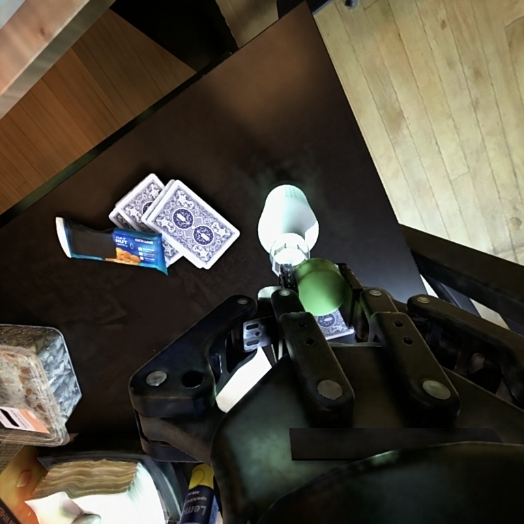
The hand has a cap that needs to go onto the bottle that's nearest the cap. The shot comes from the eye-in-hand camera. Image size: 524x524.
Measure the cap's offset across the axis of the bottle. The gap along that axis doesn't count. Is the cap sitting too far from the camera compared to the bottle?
Yes
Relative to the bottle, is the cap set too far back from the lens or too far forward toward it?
Too far back from the lens, 6.5 mm.
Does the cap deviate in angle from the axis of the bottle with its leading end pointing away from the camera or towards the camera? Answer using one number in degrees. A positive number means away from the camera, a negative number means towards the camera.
2
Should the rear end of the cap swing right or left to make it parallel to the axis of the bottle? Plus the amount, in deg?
Left, 4°
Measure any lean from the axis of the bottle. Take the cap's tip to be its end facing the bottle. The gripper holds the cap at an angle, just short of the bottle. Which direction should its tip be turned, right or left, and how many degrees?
Right, 4 degrees
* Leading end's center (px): (315,280)
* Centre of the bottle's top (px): (290,264)
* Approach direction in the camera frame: [0.06, -0.41, 0.91]
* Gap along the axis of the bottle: 11.7 mm
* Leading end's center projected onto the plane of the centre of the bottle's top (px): (313,271)
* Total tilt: 4°
